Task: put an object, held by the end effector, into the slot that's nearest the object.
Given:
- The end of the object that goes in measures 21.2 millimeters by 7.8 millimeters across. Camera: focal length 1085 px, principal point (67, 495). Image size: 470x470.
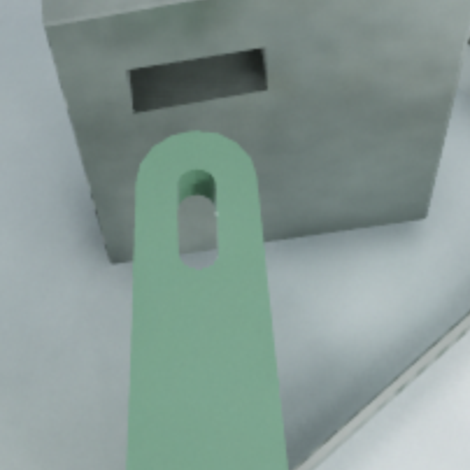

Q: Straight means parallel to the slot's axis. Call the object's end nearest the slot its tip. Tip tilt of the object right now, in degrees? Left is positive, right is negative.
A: -4°
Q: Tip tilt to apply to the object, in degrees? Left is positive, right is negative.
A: +4°
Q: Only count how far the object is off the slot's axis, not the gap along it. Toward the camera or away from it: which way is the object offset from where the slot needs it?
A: Toward
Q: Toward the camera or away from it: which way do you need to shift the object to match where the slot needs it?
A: Away
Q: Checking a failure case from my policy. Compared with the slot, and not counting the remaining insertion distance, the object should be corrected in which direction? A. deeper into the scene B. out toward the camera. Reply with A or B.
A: A
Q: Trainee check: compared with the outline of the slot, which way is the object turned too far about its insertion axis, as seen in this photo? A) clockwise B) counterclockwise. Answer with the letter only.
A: A
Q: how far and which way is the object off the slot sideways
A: 1.9 mm left
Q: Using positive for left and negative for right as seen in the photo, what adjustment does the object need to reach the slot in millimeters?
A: -1.9 mm
